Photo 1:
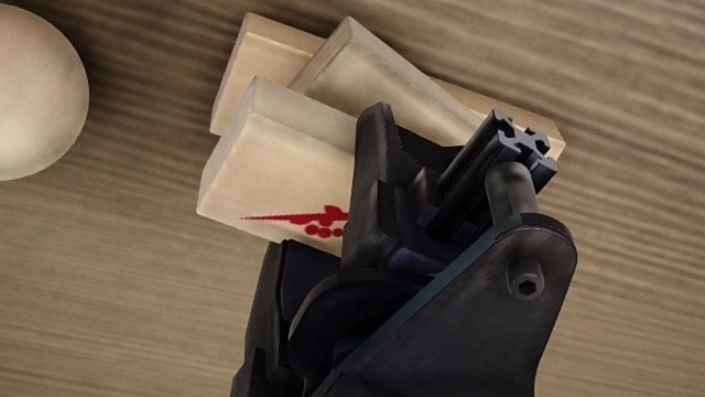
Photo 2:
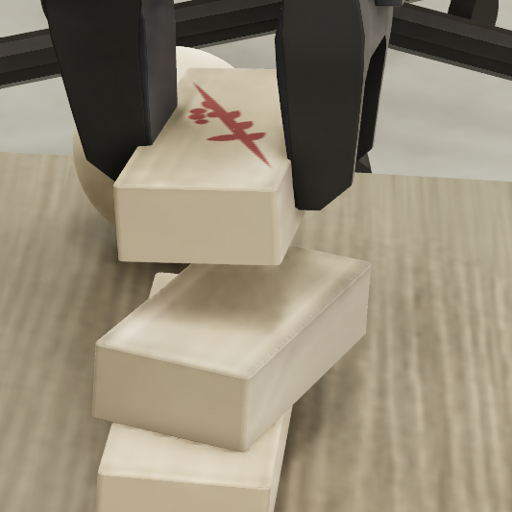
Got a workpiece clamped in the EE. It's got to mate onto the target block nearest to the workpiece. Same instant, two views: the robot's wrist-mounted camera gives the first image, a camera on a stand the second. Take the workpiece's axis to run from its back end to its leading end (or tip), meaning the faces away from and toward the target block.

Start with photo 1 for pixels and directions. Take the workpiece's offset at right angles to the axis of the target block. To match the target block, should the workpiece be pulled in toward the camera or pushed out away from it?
Pushed out

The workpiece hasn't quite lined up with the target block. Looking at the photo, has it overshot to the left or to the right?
It has overshot to the left.

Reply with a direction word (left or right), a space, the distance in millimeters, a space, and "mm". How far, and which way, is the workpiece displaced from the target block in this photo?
left 13.8 mm

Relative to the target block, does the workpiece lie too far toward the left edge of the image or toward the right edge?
It lies too far toward the left edge.

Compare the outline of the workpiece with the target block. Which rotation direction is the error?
Counterclockwise

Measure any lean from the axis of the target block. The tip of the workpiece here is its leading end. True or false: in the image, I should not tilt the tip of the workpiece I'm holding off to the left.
False

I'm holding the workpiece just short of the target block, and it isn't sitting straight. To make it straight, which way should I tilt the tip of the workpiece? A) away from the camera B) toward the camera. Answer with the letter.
A
